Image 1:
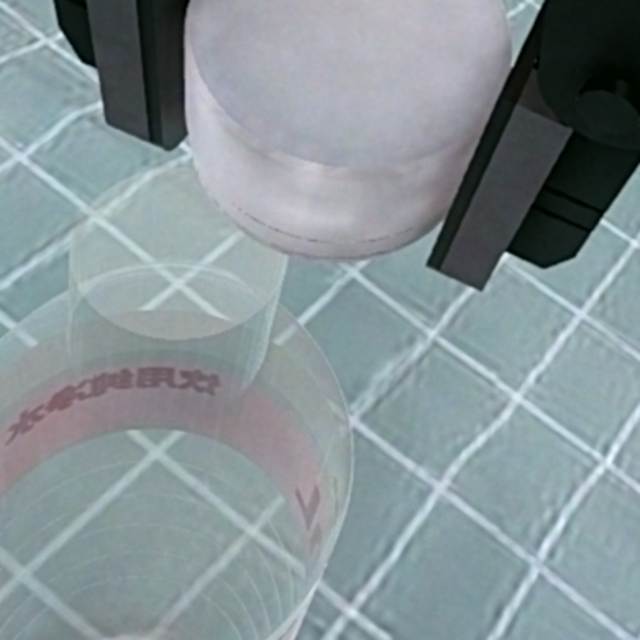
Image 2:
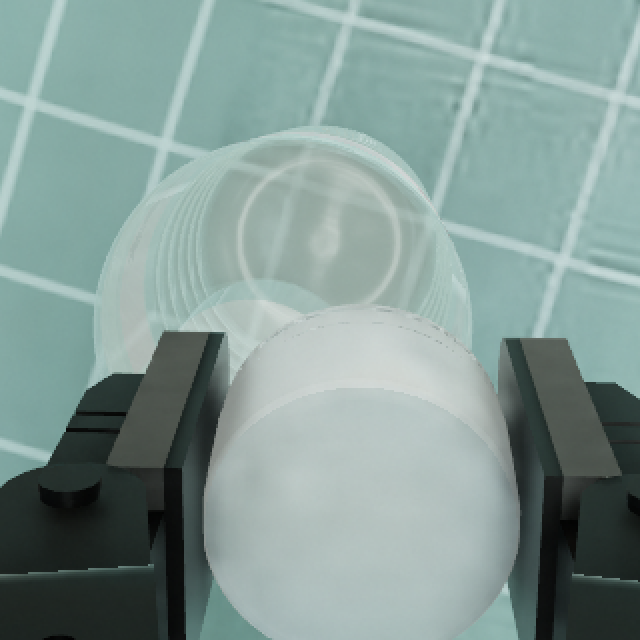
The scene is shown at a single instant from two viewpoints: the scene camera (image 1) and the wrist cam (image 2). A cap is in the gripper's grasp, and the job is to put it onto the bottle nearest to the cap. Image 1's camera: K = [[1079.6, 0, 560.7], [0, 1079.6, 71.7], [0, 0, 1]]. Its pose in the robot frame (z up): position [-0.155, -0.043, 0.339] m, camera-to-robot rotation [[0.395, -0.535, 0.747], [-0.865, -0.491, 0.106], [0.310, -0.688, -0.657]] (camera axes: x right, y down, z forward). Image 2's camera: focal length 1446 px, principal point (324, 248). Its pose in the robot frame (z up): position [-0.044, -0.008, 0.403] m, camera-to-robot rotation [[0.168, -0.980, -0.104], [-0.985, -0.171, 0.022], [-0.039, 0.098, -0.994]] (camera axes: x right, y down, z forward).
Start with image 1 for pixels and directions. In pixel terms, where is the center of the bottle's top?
(182, 248)

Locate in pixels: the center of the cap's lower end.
(337, 133)

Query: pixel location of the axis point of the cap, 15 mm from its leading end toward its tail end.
(350, 59)

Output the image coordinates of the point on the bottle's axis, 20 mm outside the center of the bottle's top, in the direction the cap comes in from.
(196, 146)

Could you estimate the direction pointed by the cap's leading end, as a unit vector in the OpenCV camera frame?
[-0.25, 0.53, 0.81]

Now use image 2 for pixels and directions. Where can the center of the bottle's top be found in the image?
(251, 399)

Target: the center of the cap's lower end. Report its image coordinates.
(361, 435)

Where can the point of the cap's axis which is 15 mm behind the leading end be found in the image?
(360, 502)

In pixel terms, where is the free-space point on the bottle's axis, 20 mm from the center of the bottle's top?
(235, 434)

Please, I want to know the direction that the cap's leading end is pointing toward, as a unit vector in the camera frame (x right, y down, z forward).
[0.03, -0.32, 0.95]

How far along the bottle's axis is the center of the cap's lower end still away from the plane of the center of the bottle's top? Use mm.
29.1 mm

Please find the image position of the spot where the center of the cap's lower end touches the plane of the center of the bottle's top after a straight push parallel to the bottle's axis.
(364, 383)

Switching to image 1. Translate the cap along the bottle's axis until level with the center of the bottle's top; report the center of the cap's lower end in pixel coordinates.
(297, 281)

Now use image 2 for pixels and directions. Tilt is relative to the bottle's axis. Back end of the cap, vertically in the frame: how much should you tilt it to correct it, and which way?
13.0°, up

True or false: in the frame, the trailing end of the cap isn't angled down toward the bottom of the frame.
False

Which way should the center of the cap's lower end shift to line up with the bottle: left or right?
Left

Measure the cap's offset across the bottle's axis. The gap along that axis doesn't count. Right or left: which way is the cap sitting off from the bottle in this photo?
right

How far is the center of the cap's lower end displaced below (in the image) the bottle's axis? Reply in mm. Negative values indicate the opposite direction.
-2.1

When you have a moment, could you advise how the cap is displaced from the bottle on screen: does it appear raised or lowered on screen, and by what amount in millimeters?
Raised, 2.1 mm

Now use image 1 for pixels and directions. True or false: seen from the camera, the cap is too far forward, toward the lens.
True

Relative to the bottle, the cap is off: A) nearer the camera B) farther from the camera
A

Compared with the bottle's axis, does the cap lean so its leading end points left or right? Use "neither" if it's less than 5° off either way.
neither

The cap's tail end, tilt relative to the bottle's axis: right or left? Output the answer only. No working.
Left
